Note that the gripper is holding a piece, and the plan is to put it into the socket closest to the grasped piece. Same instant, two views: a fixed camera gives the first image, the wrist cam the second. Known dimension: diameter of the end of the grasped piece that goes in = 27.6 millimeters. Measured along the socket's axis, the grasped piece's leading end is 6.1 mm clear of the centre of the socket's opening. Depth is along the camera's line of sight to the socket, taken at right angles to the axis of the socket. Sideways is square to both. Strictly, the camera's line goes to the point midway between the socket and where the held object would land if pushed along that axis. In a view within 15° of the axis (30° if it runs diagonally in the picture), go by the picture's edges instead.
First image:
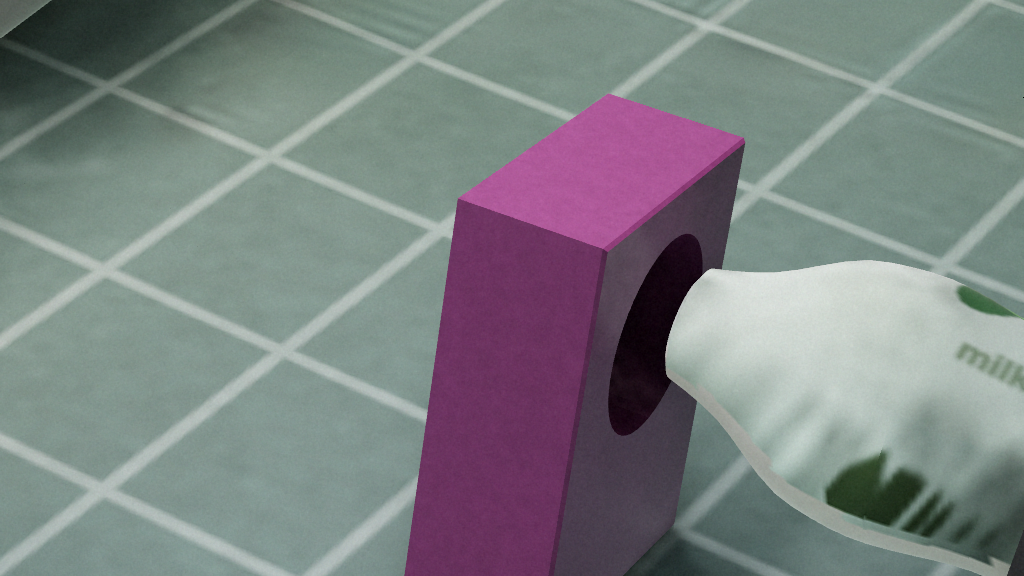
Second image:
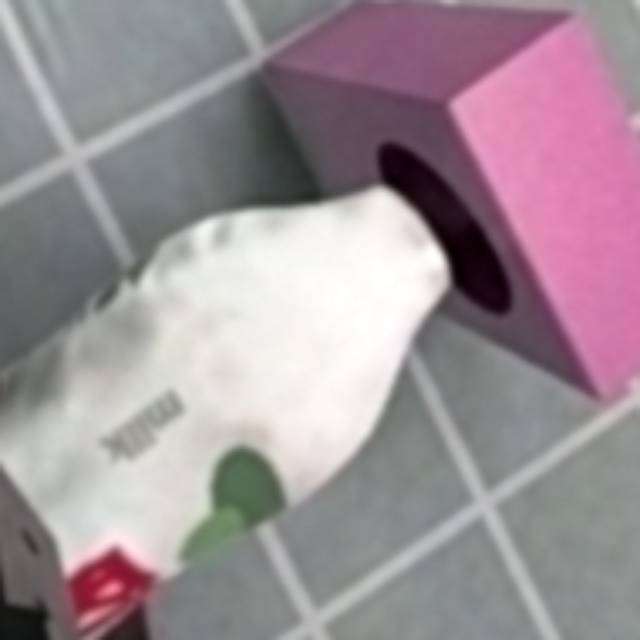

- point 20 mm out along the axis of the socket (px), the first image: x=780, y=379
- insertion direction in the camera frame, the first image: [-0.88, -0.31, 0.35]
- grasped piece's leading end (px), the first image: x=687, y=321
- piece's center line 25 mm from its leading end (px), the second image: x=274, y=336
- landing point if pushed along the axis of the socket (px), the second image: x=448, y=209

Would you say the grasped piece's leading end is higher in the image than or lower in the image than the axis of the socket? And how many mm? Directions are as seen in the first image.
3.3 mm higher

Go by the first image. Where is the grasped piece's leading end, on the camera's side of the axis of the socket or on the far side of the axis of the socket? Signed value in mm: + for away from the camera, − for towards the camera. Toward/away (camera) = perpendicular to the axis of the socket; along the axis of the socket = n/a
-7.5

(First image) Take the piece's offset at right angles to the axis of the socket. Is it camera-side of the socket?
Yes.
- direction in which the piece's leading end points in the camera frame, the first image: [-0.88, -0.36, 0.31]
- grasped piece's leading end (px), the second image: x=416, y=233

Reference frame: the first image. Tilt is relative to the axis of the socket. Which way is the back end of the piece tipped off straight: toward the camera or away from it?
The back end is tipped away from the camera.

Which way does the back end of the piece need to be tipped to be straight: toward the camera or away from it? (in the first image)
The back end needs to be tipped toward the camera.
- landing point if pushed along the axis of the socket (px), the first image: x=649, y=308

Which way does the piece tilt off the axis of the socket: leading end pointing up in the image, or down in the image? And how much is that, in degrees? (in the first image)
3° up
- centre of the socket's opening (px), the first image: x=656, y=335
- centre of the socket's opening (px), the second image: x=441, y=228
